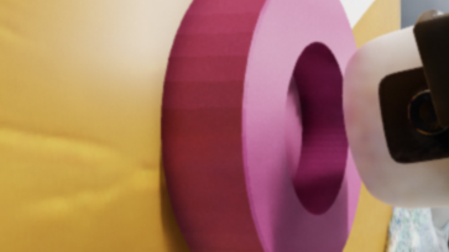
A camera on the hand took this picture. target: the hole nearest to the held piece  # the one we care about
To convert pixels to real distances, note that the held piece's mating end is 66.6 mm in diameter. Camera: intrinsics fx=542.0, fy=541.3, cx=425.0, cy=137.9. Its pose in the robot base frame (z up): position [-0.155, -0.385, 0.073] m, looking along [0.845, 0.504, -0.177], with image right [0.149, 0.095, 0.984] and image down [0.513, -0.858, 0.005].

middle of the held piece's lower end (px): (368, 128)
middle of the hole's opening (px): (321, 128)
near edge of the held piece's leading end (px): (342, 128)
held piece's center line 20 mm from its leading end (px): (419, 118)
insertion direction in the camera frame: [-0.98, -0.01, 0.18]
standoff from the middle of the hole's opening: 20.5 mm
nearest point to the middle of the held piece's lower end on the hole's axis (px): (372, 128)
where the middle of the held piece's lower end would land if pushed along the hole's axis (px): (316, 127)
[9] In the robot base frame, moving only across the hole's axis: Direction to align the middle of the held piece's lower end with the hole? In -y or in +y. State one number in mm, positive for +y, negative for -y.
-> 2.7
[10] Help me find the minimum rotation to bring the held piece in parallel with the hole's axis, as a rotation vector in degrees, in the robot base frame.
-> [8, 6, 0]
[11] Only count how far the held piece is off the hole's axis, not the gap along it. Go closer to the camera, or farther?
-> Farther.
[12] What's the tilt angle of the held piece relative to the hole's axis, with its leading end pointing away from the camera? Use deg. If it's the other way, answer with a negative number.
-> 1
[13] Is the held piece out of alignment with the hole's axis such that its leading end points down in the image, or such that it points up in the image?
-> down
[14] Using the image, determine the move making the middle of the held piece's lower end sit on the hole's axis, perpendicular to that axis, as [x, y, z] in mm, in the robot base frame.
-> [4.9, 2.7, 0.0]
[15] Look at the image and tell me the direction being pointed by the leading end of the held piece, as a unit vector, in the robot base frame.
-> [0.11, -0.14, -0.99]
